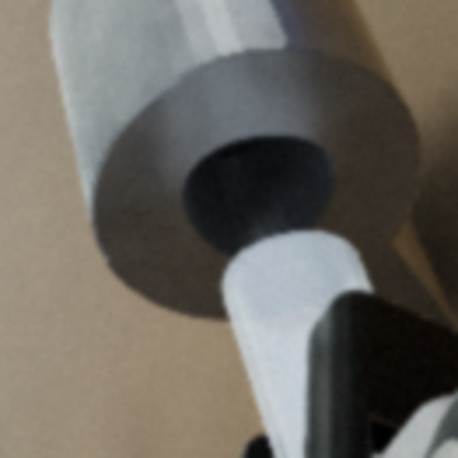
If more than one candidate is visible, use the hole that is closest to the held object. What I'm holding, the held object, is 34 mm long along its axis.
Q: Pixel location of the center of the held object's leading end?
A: x=291, y=284
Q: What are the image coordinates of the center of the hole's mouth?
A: x=259, y=196
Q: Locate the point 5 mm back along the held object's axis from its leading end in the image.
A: x=301, y=313
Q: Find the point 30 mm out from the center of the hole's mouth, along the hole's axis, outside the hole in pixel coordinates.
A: x=321, y=374
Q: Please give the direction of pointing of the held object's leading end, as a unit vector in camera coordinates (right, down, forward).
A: [-0.17, -0.65, 0.74]
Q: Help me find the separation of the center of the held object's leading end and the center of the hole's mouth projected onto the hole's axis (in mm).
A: 12.5 mm
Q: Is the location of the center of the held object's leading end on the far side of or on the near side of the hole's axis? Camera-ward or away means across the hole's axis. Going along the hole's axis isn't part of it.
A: Far side
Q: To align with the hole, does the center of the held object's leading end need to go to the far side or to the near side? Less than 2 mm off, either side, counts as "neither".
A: Near side
